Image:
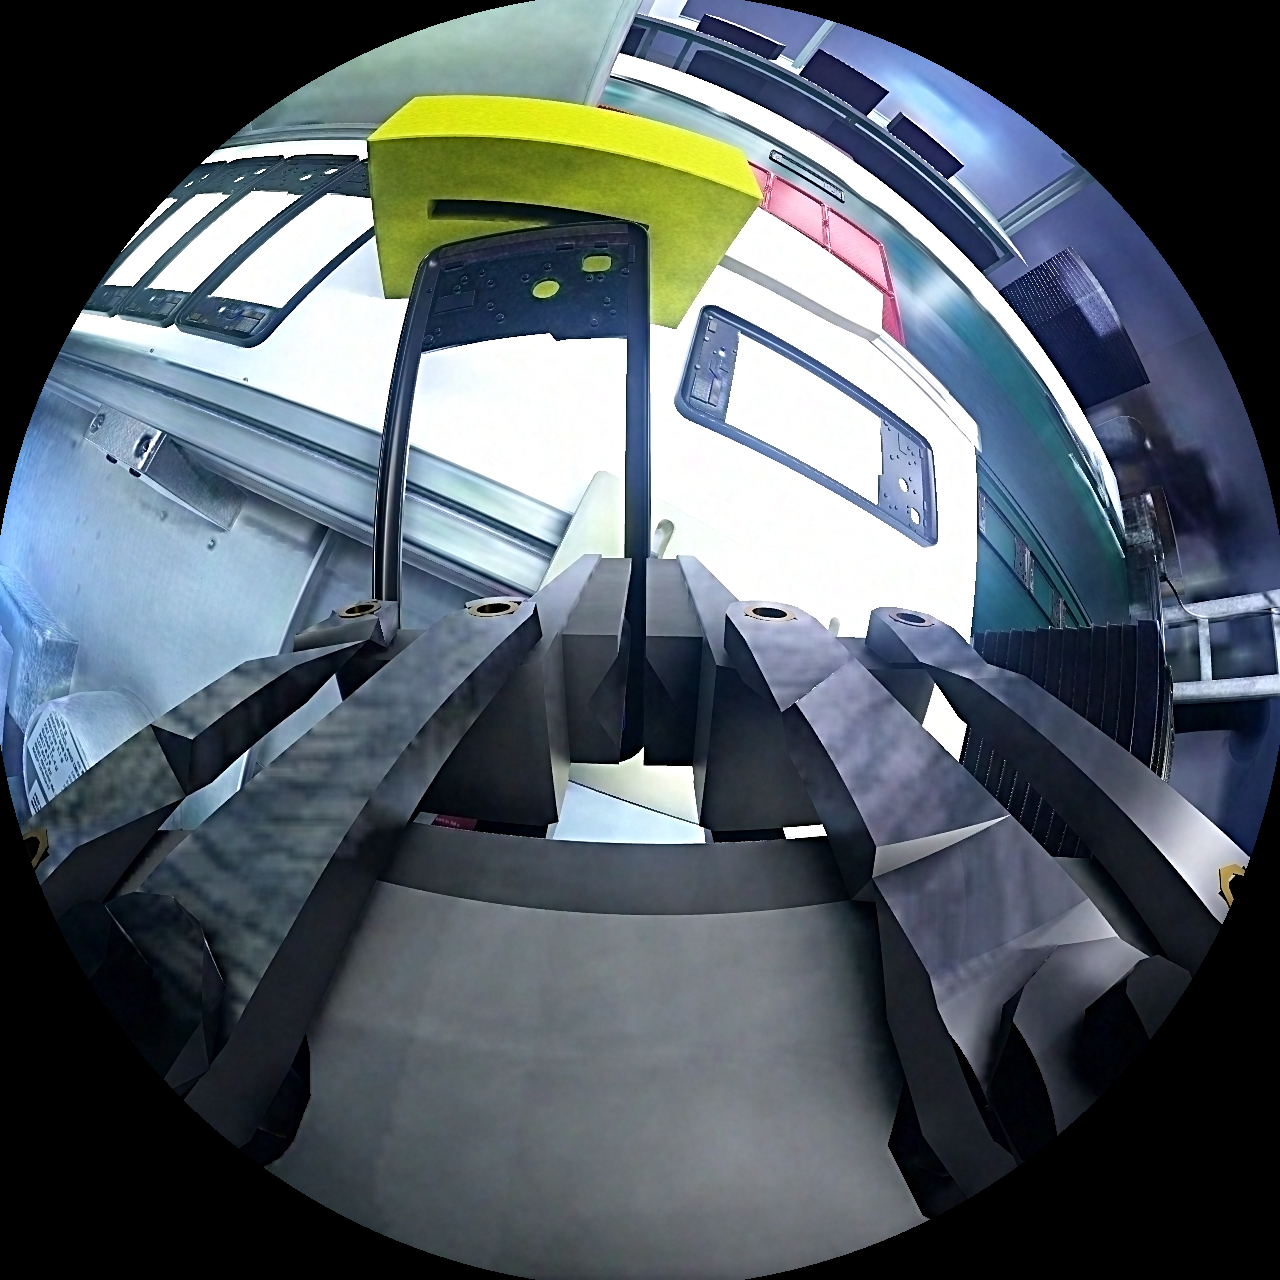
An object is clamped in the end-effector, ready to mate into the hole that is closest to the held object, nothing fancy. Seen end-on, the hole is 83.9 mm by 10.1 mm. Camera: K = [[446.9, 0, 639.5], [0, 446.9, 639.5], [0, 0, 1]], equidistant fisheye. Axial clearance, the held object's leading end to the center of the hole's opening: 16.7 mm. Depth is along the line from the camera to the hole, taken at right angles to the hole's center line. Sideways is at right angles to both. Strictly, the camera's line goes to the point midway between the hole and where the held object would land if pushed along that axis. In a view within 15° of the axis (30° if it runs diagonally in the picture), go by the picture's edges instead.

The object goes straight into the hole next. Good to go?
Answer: No. Tilt the object's back end 3° left and 10° to the near side, pivoting on its leading end. Twist it 19° clockwise, as seen from its back end. Move the object 1.8 mm to the far side. Then slide it straight in.
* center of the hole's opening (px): (537, 215)
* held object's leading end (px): (531, 232)
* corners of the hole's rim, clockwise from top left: (427, 199), (650, 225), (641, 243), (427, 219)
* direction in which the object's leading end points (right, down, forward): [0.00, -1.00, -0.08]
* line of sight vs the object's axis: 43°
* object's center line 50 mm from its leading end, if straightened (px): (509, 322)
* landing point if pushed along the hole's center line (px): (537, 211)
